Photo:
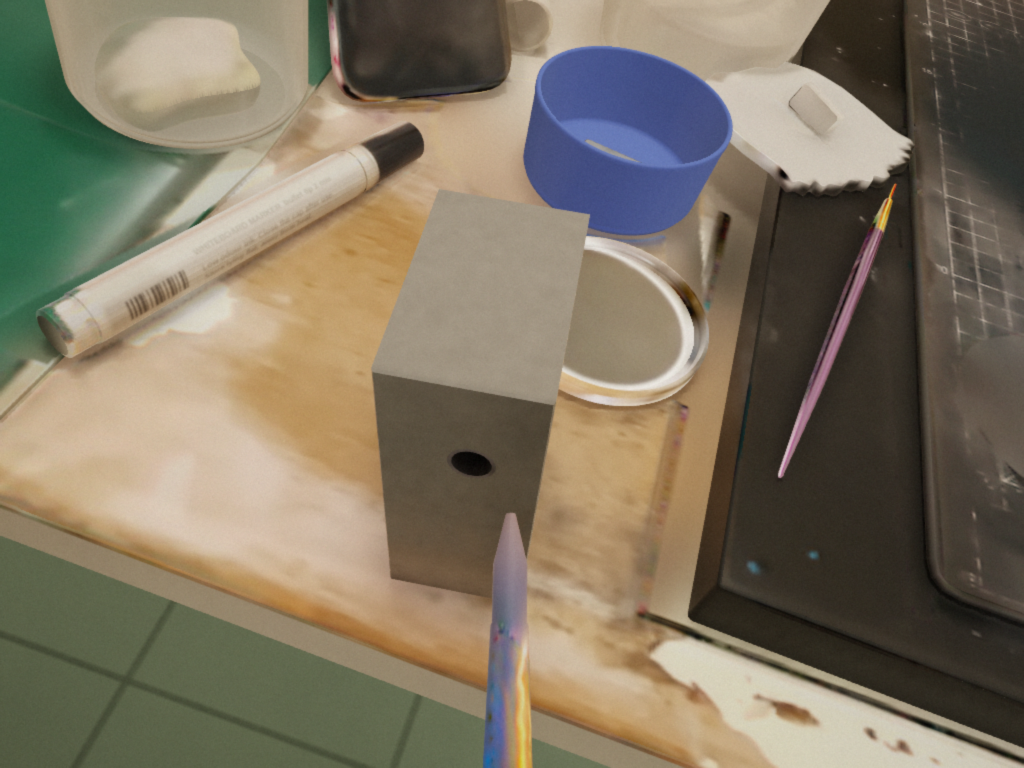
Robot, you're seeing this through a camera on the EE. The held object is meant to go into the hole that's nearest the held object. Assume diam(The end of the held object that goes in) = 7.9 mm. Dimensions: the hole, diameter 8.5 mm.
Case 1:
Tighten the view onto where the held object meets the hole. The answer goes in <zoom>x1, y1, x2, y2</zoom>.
<zoom>350, 400, 650, 700</zoom>
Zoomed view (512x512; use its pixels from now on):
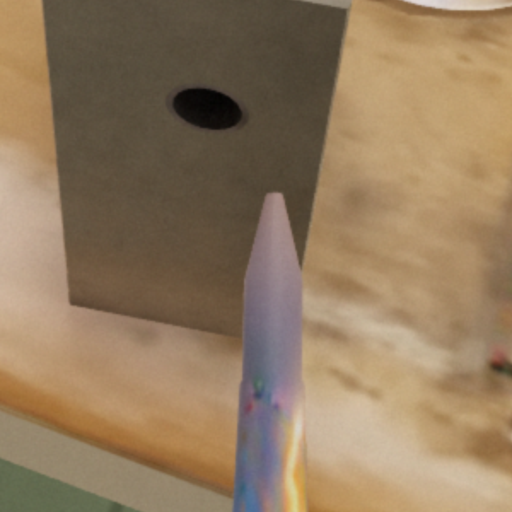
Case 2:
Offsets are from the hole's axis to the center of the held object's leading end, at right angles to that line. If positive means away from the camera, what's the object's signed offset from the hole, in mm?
+1 mm
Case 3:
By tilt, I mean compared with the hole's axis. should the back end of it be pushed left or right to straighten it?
left
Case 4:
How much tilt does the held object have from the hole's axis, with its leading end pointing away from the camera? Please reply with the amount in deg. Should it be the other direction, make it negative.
-13
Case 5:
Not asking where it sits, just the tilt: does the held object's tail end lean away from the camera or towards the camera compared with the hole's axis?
Away
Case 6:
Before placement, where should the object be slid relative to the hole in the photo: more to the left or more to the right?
It should be slid more to the left.
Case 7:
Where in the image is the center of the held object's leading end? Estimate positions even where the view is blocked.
(274, 194)
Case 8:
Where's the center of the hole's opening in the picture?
(207, 109)
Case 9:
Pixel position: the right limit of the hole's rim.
(242, 117)
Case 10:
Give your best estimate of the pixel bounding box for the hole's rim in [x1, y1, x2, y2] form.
[172, 88, 241, 129]
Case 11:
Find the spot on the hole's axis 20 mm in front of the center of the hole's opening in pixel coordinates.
(170, 254)
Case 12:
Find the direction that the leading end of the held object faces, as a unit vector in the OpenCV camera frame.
[0.01, -0.90, 0.43]
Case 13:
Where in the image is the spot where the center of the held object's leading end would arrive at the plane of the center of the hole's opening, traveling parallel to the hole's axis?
(286, 134)
